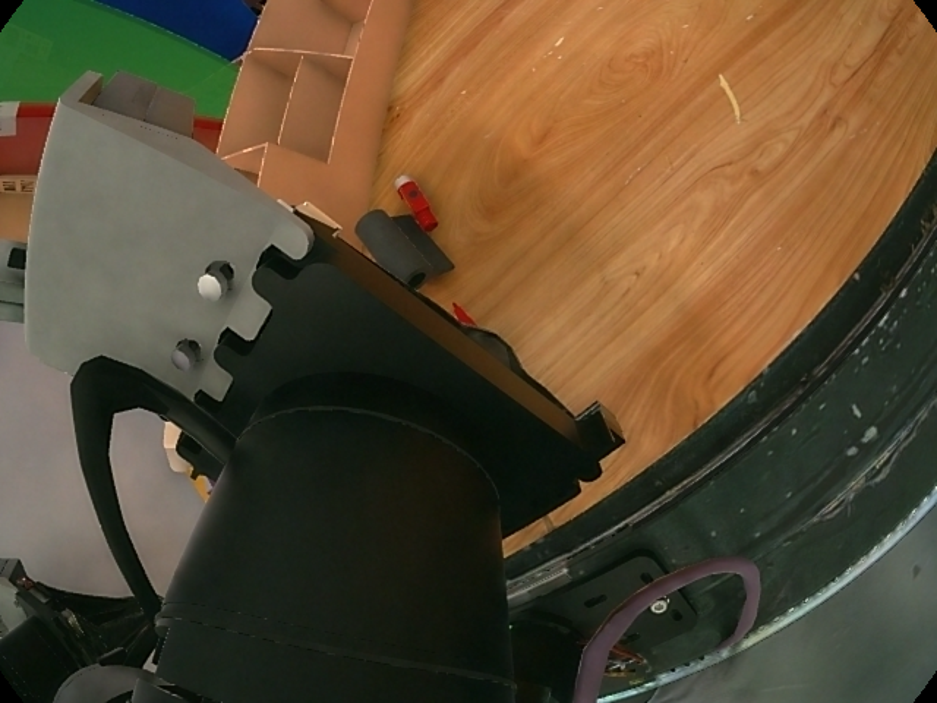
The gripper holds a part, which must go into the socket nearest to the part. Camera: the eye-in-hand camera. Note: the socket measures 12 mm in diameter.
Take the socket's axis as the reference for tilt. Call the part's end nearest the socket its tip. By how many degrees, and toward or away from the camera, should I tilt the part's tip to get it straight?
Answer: 15.1 degrees, toward the camera.
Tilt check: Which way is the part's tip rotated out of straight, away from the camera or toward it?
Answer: The tip is rotated 15.1° away from the camera.
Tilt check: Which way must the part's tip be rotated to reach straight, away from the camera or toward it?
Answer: The tip must be rotated 15.1° toward the camera.
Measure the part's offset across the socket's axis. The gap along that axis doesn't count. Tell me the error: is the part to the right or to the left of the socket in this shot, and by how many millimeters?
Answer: To the right, 8 millimeters
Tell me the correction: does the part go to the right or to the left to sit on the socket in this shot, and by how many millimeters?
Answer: To the left, 8 millimeters
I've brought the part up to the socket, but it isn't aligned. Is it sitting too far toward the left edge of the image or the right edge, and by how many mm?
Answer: The right edge, 8 mm
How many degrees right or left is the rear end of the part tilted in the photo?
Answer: 5.9° left.
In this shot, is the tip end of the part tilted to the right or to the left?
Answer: It's tilted to the right.
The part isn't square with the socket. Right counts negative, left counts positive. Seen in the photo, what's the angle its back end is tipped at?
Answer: 5.9°
